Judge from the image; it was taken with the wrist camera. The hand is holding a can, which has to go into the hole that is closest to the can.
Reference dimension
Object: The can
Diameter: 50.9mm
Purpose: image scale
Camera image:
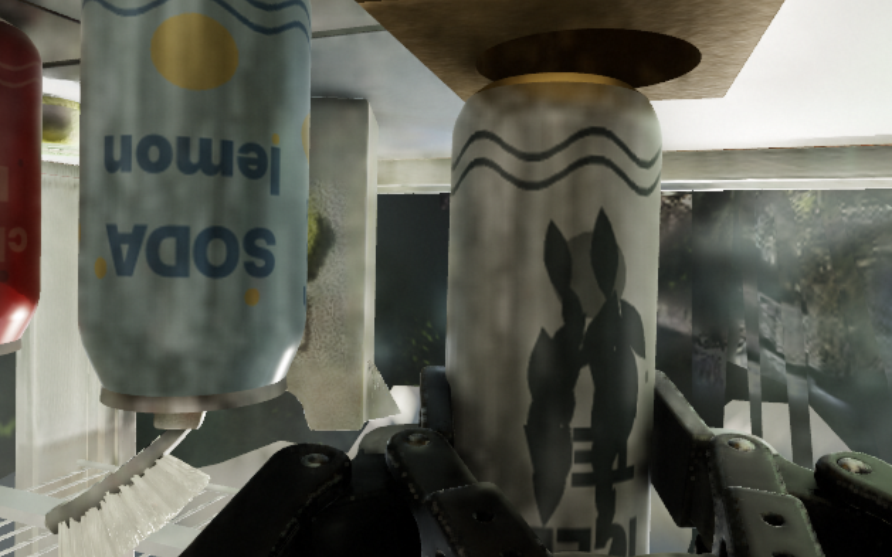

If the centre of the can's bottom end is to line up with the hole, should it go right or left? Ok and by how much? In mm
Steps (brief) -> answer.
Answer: Leading end at x=556, y=94, hole at x=584, y=66
Gap along the axis ≈ 4.8 mm
Pushed straight in, it lands at x=556, y=74
Its miss has a component of 27.9 px left
Scale that way ≈ 4.19 px/mm
Offset = 27.9 / 4.19 = 6.7 mm
Answer: Right, 6.7 mm
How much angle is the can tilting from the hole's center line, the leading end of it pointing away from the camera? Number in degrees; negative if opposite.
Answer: 1
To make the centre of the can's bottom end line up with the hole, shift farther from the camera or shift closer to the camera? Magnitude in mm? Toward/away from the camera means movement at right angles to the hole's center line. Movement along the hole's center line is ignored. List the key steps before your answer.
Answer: Leading end at x=556, y=94, hole at x=584, y=66
Gap along the axis ≈ 4.8 mm
Pushed straight in, it lands at x=556, y=74
Its miss has a component of 7.5 px farther from the camera
Scale that way ≈ 1.16 px/mm
Offset = 7.5 / 1.16 = 6.5 mm
Answer: Closer, 6.5 mm
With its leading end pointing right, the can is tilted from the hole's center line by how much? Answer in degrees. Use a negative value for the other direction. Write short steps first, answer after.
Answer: Leading end at x=556, y=94
50 mm back along its center line: x=549, y=295
If it were straight, that would be at x=550, y=295
The difference has a component of 1.0 px left
At about 4.05 px/mm, that's 1.0 / 4.05 = 0.2 mm
Its back end leans asin(0.2 / 50) = 0° that way
Answer: 0
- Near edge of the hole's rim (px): x=588, y=28
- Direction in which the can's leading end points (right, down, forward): [0.03, -1.00, -0.01]
